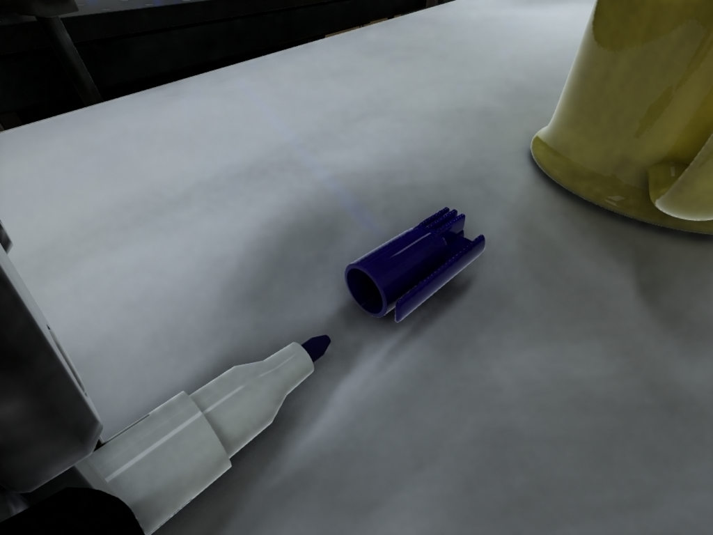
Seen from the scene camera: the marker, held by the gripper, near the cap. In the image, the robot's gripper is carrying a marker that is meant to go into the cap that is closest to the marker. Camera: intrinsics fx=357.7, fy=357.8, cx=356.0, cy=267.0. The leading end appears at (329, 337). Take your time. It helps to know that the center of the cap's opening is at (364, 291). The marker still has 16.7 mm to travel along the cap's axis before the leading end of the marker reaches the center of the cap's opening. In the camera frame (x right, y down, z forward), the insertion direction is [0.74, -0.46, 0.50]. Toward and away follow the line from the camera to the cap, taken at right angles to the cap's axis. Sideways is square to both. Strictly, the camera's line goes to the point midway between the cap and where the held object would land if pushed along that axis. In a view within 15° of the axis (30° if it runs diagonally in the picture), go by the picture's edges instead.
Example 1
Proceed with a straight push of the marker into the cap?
Not yet. Tilt the marker's tail end 6° away from the camera, pivoting on its leading end. Move the marker 4.2 mm up in the image and 5.8 mm away from the camera. Then push it straight in.

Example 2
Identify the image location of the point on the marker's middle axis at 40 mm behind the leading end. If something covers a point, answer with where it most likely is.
(134, 481)

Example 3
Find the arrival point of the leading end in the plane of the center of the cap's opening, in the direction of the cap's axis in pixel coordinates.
(383, 298)

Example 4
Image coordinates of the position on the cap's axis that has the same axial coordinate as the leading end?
(311, 326)
